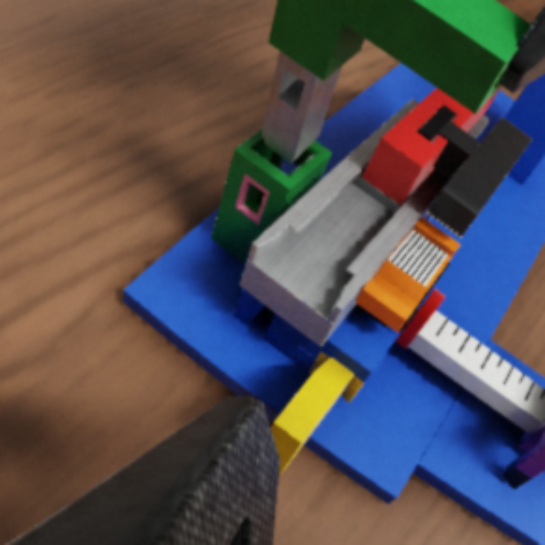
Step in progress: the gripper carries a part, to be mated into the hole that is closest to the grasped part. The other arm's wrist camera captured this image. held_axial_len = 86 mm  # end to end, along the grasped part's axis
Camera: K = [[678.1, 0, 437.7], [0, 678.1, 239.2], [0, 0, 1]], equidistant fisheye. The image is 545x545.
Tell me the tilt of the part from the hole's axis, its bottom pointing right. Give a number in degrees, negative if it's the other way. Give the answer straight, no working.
+3
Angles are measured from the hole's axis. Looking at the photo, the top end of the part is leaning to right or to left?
left
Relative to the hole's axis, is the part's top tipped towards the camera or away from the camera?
towards
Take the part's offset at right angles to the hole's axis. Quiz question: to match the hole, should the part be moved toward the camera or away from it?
Away from it
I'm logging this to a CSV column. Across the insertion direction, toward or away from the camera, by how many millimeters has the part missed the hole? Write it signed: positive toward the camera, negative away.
3
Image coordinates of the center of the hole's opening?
(284, 150)
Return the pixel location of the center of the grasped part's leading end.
(288, 145)
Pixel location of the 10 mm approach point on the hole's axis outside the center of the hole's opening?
(292, 129)
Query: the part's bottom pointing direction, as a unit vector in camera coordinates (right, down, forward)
[-0.33, 0.49, 0.80]
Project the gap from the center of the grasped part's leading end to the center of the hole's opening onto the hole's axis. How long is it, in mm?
6 mm
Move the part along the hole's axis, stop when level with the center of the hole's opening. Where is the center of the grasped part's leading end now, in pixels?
(283, 156)
